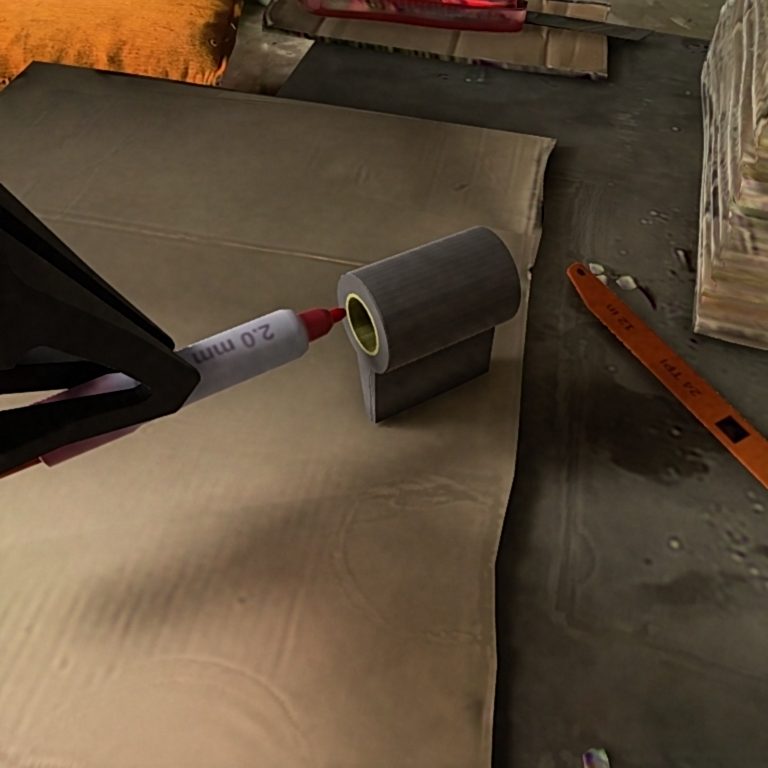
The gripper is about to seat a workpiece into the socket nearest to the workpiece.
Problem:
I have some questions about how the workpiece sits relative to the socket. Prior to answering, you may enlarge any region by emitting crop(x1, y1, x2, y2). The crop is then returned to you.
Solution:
crop(170, 170, 430, 430)
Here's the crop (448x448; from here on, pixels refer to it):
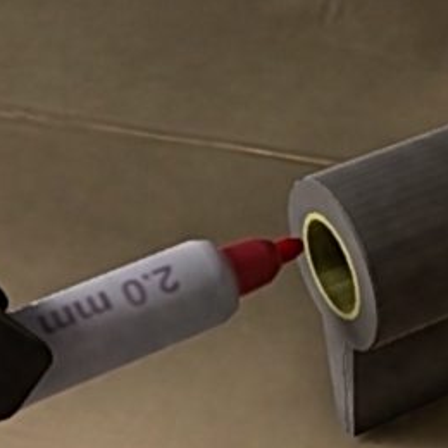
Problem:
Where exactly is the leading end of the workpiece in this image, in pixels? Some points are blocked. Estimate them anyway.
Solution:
[304, 243]
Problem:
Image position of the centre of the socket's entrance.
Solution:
[330, 266]
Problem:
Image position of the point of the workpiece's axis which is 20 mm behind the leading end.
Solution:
[205, 283]
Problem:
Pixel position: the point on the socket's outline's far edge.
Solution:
[314, 272]
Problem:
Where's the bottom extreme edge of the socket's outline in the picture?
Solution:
[349, 314]
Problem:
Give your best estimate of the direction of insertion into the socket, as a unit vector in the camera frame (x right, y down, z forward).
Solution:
[0.86, -0.37, 0.35]
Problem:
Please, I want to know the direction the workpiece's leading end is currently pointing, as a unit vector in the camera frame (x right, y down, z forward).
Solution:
[0.86, -0.39, 0.34]
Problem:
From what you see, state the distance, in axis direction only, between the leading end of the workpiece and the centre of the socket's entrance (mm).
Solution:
1.6
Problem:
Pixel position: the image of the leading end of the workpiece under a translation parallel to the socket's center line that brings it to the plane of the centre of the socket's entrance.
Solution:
[311, 240]
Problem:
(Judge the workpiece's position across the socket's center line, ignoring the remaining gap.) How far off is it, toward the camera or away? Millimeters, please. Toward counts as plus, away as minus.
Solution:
-4.4 mm
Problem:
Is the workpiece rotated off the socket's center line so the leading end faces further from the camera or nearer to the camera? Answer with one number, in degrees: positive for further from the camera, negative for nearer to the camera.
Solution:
-1
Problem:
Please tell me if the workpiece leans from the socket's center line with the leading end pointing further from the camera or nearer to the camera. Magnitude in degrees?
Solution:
1 deg nearer
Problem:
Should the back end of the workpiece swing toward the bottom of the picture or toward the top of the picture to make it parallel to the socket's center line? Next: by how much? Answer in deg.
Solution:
1 deg up
